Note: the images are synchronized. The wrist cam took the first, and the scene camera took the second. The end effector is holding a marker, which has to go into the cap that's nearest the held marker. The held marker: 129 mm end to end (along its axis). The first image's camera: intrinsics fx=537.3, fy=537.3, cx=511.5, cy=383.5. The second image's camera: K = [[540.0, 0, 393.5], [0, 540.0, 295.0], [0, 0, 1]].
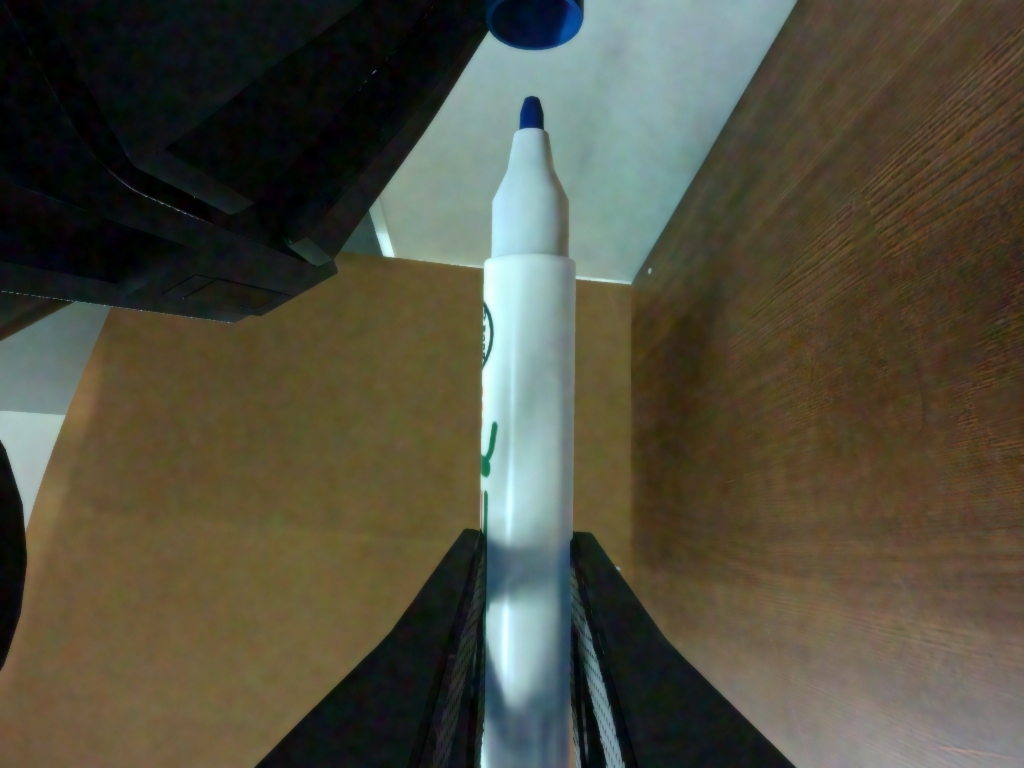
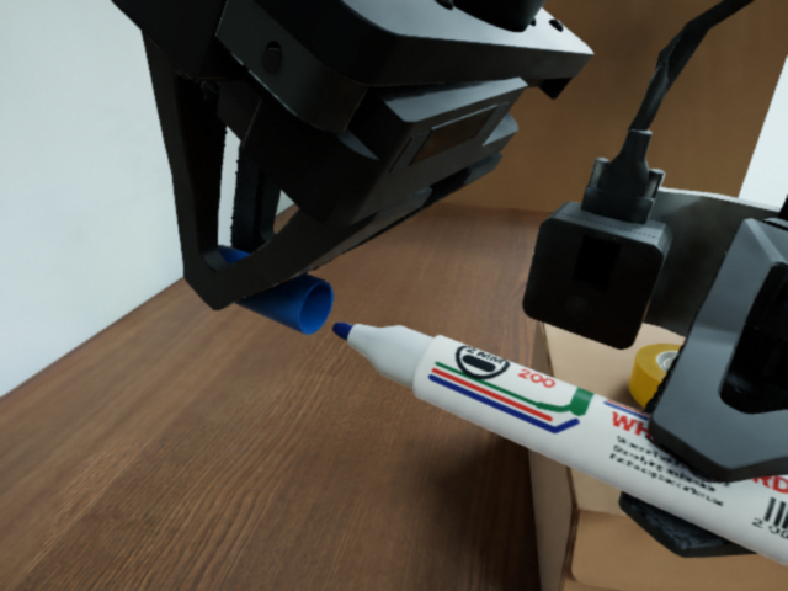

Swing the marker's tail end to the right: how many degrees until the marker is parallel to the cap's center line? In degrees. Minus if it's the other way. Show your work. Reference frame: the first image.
Leading end at (531, 95)
50 mm back along its center line: (528, 395)
If it were straight, that would be at (525, 395)
The difference has a component of 2.1 px to the right
At about 5.89 px/mm, that's 2.1 / 5.89 = 0.4 mm
Its tail end leans asin(0.4 / 50) = 0° that way
Final answer: 0
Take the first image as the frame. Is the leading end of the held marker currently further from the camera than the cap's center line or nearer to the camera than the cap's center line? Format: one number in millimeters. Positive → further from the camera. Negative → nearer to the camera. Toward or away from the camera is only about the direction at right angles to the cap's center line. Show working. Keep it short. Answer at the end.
The first image: leading end at (531, 95), cap at (534, 22)
The second image: leading end at (333, 326), cap at (316, 307)
Let g be the gap along the axis, d the offset away from the first image's camera, and s the offset to the right in the first image
s ≈ -0.2 mm
In the first image it looks 10.2 mm out along the axis: 0.85 g + 0.53 d = 10.2
In the second image it looks 5.7 mm out along the axis: 0.85 g - 0.42 d + 0.32 s = 5.7
Solving: g = 9.1 mm, d = 4.7 mm
Final answer: 4.7
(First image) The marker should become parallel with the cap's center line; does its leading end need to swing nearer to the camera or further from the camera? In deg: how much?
0 degrees
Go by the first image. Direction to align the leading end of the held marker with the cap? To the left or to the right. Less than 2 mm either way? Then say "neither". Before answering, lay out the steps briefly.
Leading end at (531, 95), cap at (534, 22)
Gap along the axis ≈ 9.1 mm
Pushed straight in, it lands at (533, 40)
Its miss has a component of 1.0 px to the left
Scale that way ≈ 6.2 px/mm
Offset = 1.0 / 6.2 = 0.2 mm
Final answer: neither
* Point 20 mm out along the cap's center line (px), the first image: (531, 151)
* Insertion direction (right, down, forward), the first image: [0.02, -1.00, -0.04]
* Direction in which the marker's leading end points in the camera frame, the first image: [0.01, -1.00, -0.04]
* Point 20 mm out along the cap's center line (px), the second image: (379, 332)
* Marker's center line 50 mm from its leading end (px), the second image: (520, 404)
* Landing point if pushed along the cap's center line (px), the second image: (305, 314)
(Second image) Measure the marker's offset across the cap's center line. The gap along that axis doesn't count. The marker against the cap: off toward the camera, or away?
toward the camera
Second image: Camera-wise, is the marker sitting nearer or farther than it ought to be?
nearer
